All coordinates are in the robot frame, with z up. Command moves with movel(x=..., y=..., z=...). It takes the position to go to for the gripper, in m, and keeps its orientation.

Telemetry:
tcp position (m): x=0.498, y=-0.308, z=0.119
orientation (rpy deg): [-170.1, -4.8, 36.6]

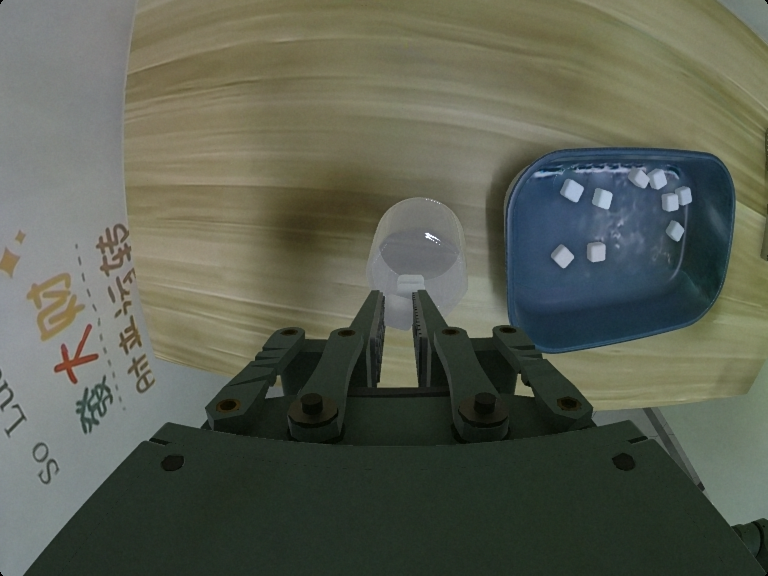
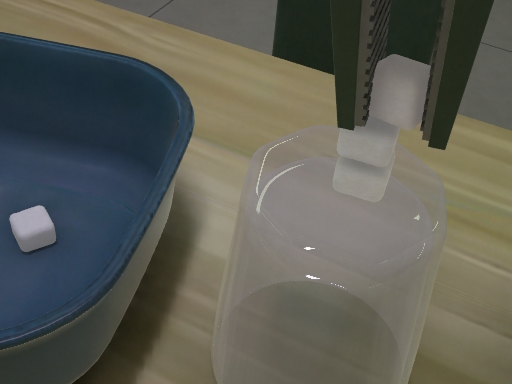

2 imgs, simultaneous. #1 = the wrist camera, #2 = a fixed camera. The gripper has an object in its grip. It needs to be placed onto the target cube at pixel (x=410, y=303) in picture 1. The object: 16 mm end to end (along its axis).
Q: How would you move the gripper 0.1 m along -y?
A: movel(x=0.498, y=-0.408, z=0.119)

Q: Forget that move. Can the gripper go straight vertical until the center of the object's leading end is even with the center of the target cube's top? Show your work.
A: Now at x=0.498, y=-0.308, z=0.119
Move by x=0.000, y=0.000, z=-0.002
x: 0.498 + 0.000 = 0.498
y: -0.308 + 0.000 = -0.308
z: 0.119 - 0.002 = 0.117
Answer: movel(x=0.498, y=-0.308, z=0.117)

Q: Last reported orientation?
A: [-170.1, -4.8, 36.6]
